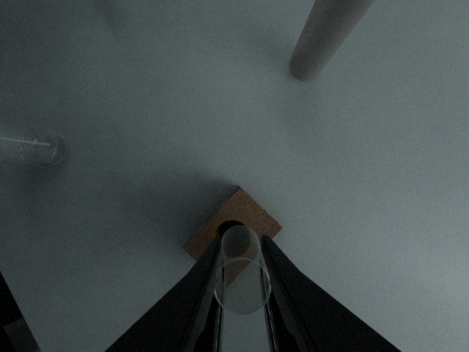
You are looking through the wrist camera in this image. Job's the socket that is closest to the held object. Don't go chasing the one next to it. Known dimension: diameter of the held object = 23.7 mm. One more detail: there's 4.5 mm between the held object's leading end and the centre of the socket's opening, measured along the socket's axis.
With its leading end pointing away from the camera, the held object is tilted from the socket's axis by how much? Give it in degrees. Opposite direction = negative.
-4

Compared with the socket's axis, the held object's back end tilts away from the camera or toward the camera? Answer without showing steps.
away

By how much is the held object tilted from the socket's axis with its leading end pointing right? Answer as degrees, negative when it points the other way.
0

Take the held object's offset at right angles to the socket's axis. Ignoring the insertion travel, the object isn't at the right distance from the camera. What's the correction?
Bring it closer to the camera.

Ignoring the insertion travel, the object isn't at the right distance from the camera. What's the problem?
It's too far from the camera.

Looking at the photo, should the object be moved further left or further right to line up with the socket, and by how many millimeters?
Further left, 5.0 mm
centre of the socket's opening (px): [232, 238]
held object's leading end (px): [240, 243]
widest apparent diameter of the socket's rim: 37 px
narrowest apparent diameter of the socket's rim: 37 px
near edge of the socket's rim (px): [232, 220]
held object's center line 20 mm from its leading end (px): [240, 259]
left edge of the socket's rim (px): [214, 238]
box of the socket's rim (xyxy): [214, 220, 250, 257]
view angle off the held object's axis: 23 deg
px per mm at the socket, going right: 1.5
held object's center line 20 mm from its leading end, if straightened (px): [241, 257]
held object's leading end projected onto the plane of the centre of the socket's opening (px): [239, 241]
